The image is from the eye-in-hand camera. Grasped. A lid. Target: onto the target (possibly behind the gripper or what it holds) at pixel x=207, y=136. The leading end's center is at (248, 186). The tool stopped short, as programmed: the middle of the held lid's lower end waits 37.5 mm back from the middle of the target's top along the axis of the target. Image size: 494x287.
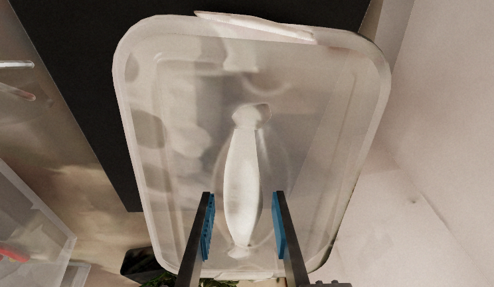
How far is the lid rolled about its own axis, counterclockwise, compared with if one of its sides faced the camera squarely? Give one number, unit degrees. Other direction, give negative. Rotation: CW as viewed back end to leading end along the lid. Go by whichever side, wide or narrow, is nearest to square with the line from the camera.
-4.4
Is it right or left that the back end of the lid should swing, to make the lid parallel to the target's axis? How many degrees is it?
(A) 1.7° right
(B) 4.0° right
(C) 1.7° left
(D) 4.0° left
B
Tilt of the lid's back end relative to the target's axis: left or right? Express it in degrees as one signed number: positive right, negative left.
-4.0
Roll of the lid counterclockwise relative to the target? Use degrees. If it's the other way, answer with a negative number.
1.8
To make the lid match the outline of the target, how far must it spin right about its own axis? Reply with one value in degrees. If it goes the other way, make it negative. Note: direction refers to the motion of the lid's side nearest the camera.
1.8
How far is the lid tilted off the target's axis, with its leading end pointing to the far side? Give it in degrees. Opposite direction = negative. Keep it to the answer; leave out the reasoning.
14.5
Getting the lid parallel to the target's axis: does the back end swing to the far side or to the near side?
far side
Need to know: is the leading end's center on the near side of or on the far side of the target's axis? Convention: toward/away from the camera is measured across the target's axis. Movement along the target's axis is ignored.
far side
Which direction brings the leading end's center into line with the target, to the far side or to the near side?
near side
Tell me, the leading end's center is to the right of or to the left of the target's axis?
right
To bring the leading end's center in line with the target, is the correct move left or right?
left
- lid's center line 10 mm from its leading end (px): (248, 194)
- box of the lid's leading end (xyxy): [98, 8, 407, 271]
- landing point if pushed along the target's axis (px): (245, 155)
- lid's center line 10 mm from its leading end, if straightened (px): (249, 196)
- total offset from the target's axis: 45 mm
